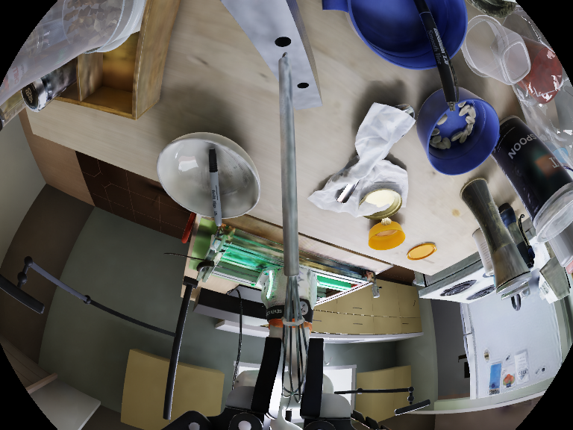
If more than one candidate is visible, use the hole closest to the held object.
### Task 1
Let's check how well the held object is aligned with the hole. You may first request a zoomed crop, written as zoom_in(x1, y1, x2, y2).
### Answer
zoom_in(230, 30, 330, 130)
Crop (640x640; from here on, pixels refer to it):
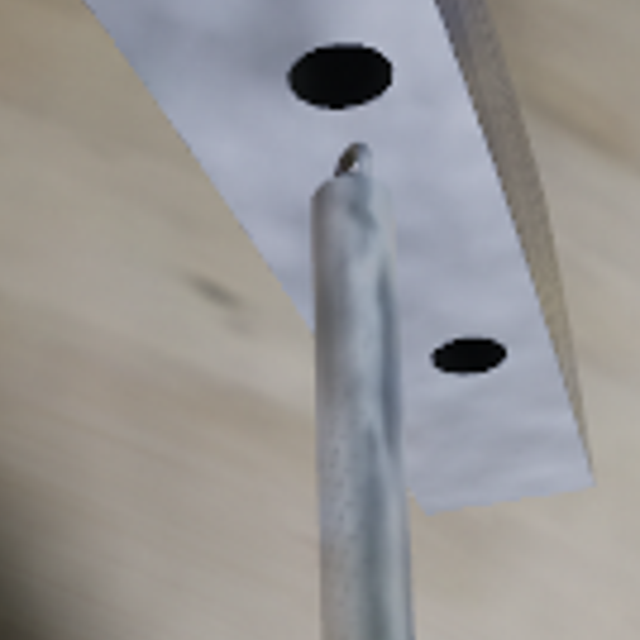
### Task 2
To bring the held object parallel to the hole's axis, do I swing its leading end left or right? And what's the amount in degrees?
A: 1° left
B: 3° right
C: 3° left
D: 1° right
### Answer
C
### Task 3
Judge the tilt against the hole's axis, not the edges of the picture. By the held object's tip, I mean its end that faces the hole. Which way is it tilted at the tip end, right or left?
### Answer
right
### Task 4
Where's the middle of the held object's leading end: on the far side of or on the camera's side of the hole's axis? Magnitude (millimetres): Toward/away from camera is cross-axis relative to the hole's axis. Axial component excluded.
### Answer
camera's side, 0.1 mm
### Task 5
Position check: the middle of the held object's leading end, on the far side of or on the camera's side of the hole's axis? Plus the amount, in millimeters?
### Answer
camera's side, 0.1 mm
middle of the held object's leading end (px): (350, 149)
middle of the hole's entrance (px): (340, 77)
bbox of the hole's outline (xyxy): [287, 43, 393, 109]
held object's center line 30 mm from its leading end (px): (362, 476)
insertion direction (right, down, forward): [-0.09, -1.00, -0.04]
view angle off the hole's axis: 47°
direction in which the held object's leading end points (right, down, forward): [-0.03, -1.00, -0.01]
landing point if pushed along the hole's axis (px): (340, 76)
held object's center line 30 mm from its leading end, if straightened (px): (388, 480)
